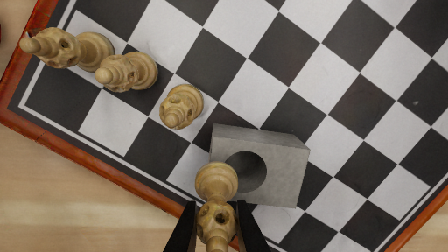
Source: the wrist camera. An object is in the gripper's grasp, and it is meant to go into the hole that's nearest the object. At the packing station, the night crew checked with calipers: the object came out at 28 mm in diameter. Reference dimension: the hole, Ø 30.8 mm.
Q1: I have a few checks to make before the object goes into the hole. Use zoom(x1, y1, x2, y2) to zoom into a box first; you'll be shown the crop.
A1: zoom(140, 72, 320, 252)
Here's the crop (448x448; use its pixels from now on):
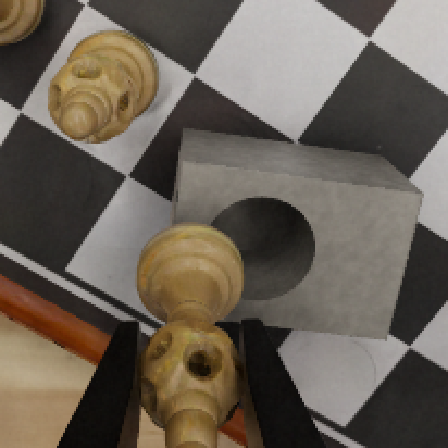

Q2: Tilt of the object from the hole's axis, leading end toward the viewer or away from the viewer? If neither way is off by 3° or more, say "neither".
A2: Toward

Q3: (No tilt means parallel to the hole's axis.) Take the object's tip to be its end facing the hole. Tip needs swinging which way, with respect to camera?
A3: Away from the camera.

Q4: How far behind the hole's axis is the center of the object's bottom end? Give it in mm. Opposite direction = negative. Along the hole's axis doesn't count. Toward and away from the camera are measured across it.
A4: 0.1

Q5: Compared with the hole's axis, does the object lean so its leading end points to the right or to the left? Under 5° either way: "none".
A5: none

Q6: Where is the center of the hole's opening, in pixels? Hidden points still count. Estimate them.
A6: (259, 249)

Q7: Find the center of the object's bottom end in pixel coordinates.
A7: (190, 265)

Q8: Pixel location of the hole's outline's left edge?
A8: (203, 257)

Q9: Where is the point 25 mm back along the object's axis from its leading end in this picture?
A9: (189, 324)

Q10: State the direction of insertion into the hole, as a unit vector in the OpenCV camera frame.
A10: [-0.03, -0.25, 0.97]

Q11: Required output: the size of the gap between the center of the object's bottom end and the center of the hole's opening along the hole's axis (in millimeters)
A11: 3.9

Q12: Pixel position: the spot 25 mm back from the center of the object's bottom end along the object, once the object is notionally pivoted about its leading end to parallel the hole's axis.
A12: (190, 316)

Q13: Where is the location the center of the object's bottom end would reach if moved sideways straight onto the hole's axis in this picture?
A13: (261, 256)

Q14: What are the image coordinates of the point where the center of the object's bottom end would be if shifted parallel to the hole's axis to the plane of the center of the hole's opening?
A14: (190, 259)
